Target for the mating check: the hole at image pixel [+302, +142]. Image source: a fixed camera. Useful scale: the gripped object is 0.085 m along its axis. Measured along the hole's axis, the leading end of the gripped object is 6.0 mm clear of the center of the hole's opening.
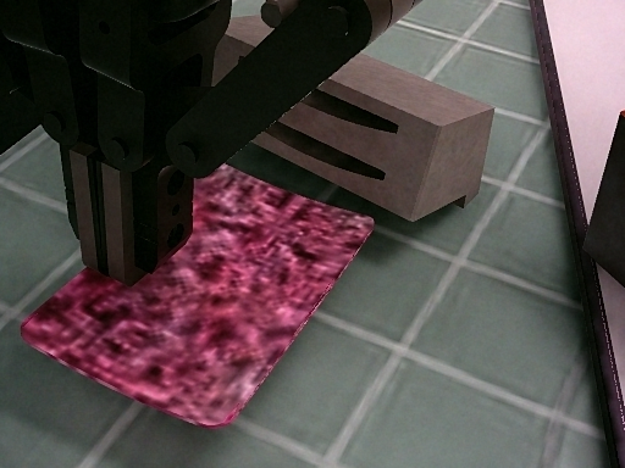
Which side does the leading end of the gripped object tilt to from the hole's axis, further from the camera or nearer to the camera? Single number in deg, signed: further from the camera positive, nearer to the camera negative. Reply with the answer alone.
1
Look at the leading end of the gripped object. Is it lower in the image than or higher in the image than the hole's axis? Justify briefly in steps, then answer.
Leading end at (291, 190), hole at (302, 142)
Gap along the axis ≈ 6.0 mm
Pushed straight in, it lands at (303, 186)
Its miss has a component of 41.3 px toward the bottom of the picture
Scale that way ≈ 3.42 px/mm
Offset = 41.3 / 3.42 = 12.1 mm
Answer: Lower
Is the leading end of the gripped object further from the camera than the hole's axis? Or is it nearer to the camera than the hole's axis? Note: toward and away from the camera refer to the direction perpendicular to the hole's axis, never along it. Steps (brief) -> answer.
Leading end at (291, 190), hole at (302, 142)
Gap along the axis ≈ 6.0 mm
Pushed straight in, it lands at (303, 186)
Its miss has a component of 13.2 px further from the camera
Scale that way ≈ 2.68 px/mm
Offset = 13.2 / 2.68 = 4.9 mm
Answer: Further
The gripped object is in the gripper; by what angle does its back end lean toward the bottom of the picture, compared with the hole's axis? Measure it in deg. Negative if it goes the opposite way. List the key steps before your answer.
Leading end at (291, 190)
50 mm back along its center line: (199, 290)
If it were straight, that would be at (169, 236)
The difference has a component of 61.0 px toward the bottom of the picture
At about 4.05 px/mm, that's 61.0 / 4.05 = 15.1 mm
Its back end leans asin(15.1 / 50) = 18° that way, so its leading end points toward the top of the picture
Answer: 18
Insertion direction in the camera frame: [0.58, -0.26, 0.77]
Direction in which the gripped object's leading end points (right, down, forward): [0.44, -0.53, 0.73]
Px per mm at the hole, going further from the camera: 2.7
